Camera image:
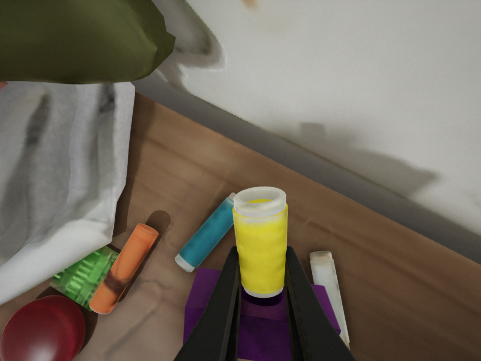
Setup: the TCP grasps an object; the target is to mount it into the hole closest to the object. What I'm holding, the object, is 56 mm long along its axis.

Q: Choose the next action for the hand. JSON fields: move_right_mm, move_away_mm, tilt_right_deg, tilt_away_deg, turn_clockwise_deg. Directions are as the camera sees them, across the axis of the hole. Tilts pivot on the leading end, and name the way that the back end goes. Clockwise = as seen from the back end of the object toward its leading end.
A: {"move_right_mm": -0.7, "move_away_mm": -0.1, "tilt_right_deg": 9, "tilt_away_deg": 14, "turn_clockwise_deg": 0}
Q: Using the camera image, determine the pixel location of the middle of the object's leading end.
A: [263, 287]
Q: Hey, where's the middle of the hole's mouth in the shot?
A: [260, 294]
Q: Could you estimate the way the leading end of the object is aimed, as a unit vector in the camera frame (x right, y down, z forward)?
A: [0.09, 0.84, 0.53]
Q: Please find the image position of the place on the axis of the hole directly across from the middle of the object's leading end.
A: [261, 287]
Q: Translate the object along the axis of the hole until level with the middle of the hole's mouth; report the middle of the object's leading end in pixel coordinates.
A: [262, 294]
